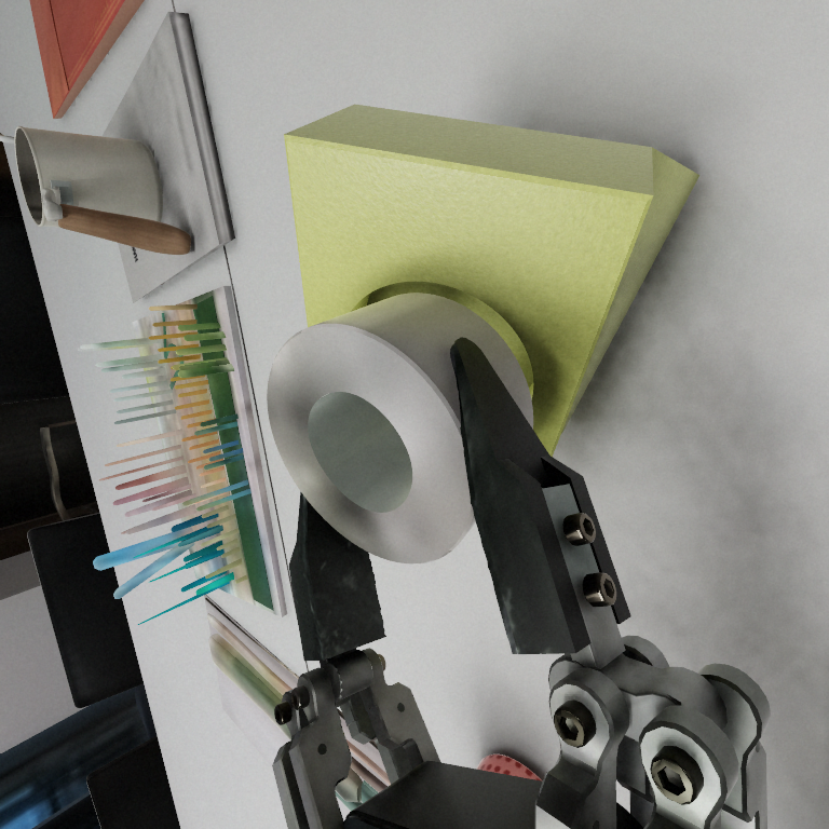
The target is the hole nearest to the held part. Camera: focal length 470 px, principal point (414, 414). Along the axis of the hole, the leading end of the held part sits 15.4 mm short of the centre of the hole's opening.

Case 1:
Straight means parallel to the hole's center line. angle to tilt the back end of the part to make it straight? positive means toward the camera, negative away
-6°

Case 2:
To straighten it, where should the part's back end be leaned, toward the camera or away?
It should be leaned away from the camera.

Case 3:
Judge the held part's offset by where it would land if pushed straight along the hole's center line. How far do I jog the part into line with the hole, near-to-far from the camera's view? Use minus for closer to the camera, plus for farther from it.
+4.2 mm

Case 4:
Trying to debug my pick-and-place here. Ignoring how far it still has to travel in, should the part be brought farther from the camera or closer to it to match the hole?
Farther

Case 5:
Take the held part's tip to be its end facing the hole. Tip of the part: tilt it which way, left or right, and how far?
18° to the left
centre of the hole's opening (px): (431, 375)
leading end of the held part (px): (429, 402)
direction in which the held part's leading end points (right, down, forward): [0.56, -0.40, 0.73]
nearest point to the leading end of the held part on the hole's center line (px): (414, 406)
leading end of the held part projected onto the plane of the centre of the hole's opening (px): (445, 371)
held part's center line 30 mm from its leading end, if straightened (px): (390, 478)
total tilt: 19°
